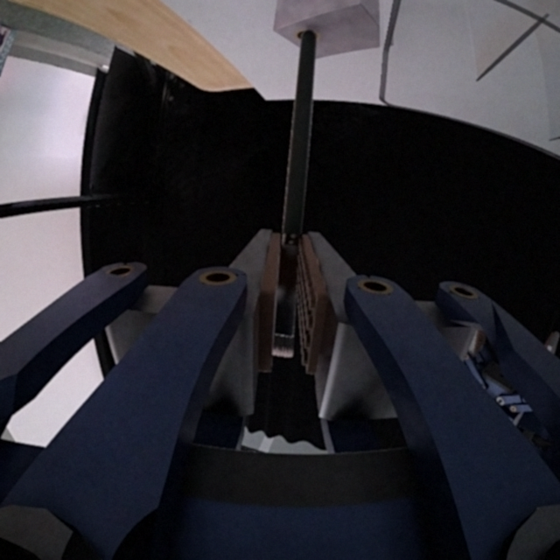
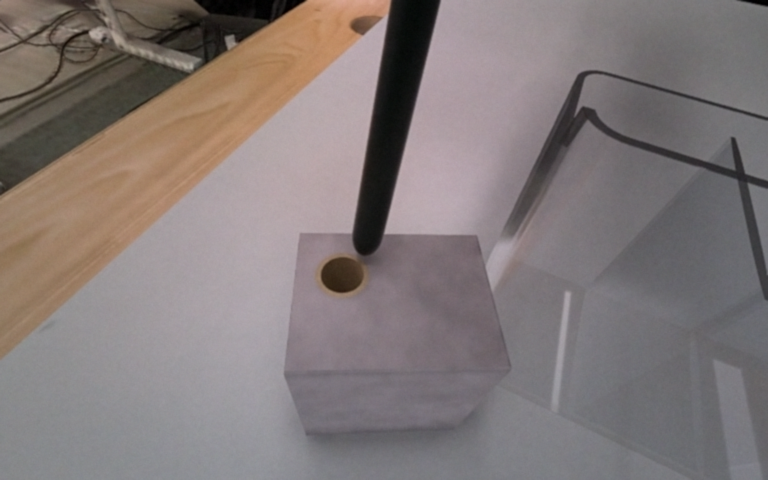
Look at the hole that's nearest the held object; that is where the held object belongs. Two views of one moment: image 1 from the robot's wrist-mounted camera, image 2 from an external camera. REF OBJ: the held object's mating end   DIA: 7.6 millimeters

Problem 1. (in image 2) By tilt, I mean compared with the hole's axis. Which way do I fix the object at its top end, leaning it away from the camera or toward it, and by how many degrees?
Toward the camera, 8°

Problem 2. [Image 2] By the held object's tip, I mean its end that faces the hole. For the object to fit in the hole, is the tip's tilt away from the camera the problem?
No

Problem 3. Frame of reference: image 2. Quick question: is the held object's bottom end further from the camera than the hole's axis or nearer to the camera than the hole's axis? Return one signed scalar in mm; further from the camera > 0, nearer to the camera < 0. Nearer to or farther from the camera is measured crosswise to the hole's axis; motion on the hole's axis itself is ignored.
5.5
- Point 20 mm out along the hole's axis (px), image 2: (341, 219)
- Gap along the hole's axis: 1.5 mm
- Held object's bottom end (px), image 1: (309, 30)
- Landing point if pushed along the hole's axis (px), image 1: (309, 28)
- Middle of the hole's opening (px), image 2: (342, 274)
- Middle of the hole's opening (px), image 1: (307, 36)
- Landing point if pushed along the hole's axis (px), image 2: (363, 256)
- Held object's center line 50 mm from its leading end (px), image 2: (407, 37)
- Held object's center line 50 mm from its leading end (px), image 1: (302, 111)
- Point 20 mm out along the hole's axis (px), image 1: (304, 66)
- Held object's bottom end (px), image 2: (364, 253)
